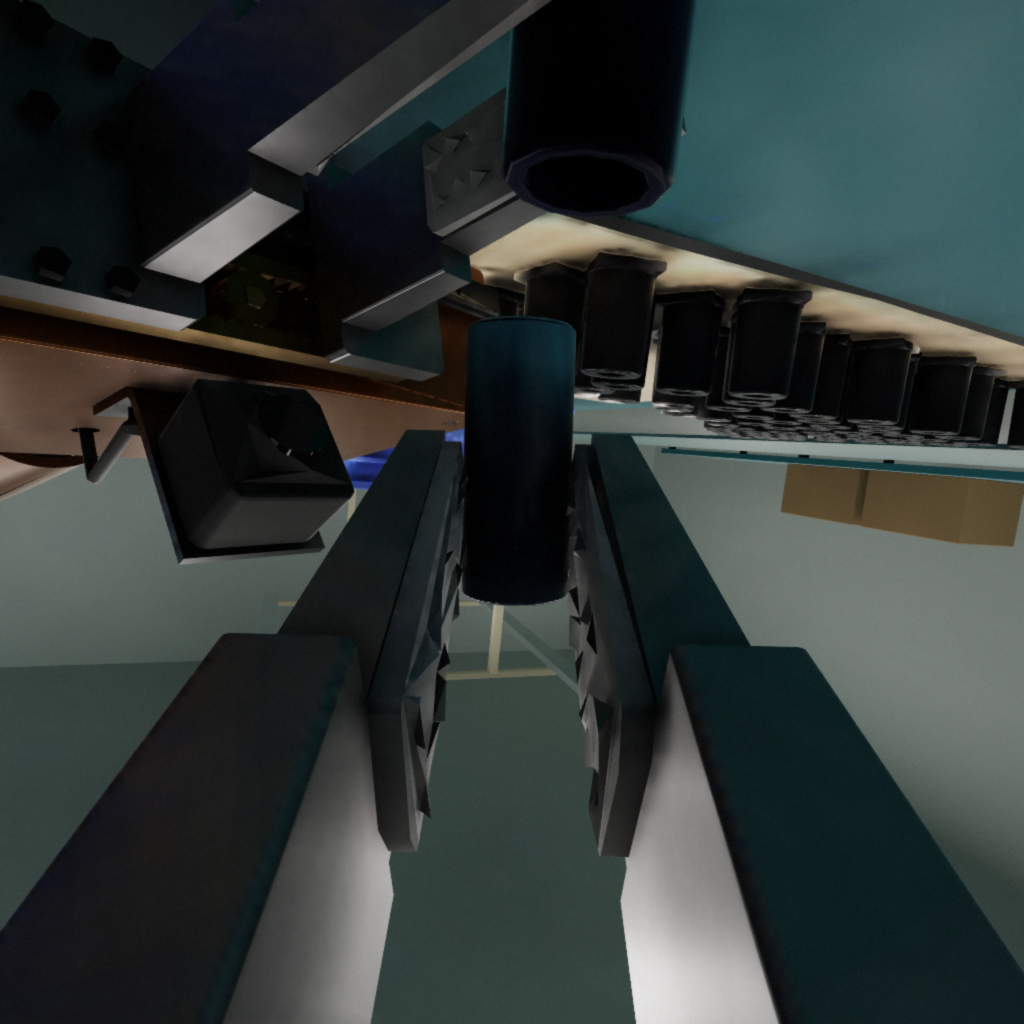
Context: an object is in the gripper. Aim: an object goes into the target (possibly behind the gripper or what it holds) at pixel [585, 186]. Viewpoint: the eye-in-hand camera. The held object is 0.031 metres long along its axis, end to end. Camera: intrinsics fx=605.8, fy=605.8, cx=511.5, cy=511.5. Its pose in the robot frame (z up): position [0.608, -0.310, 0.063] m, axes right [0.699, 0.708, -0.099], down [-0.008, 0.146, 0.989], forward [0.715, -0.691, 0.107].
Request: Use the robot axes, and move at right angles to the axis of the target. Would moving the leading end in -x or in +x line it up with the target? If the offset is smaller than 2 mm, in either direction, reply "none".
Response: +x

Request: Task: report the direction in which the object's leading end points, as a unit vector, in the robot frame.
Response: [-0.04, -0.07, -1.00]

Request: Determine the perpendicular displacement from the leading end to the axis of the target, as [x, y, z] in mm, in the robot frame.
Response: [3.8, 4.1, 0.0]

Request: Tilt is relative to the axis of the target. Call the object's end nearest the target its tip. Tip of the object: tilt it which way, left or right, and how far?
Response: 4° to the right

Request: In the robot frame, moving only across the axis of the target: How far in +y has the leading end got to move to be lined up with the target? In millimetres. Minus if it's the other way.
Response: +4.1
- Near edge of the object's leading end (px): (520, 314)
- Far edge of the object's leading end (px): (522, 338)
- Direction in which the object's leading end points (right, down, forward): [0.03, -1.00, -0.09]
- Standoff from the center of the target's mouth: 15.9 mm
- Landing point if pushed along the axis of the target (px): (535, 181)
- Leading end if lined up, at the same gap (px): (569, 332)
